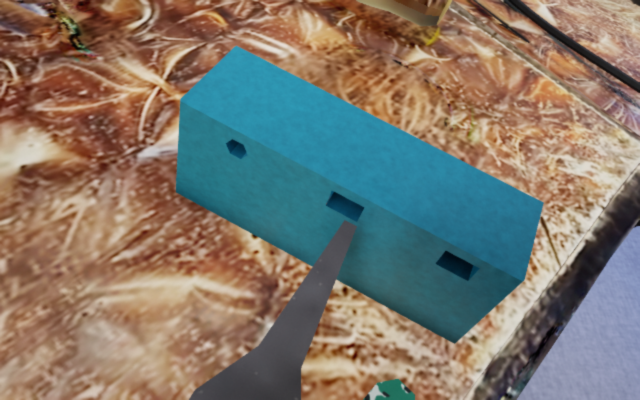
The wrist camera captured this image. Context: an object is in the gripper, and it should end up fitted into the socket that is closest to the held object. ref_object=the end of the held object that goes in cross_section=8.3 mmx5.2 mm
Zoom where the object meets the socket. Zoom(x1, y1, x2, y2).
zoom(290, 160, 430, 300)
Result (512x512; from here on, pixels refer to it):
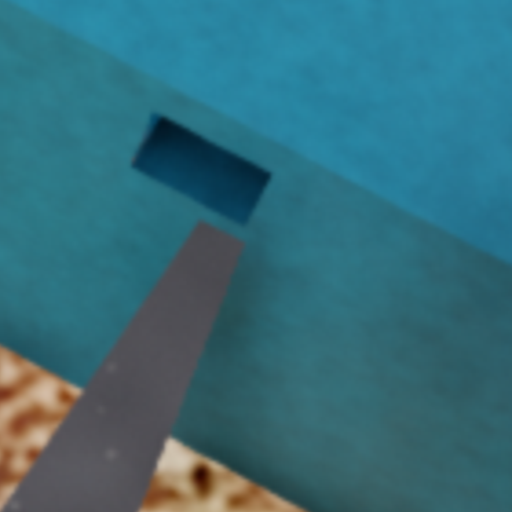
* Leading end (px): [212, 251]
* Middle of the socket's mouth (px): [199, 170]
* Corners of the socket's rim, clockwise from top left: [153, 111], [272, 173], [245, 227], [130, 166]
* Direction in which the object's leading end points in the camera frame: [0.37, -0.61, 0.70]
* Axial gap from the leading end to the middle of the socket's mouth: 0.0070 m
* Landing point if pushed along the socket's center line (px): [245, 192]
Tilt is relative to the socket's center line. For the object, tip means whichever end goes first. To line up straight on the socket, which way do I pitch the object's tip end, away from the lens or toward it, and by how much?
Toward the lens, 6°
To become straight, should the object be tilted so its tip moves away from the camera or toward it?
It should be tilted so its tip moves toward the camera.
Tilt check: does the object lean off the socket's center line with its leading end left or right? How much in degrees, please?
1° left
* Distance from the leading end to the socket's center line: 0.0042 m
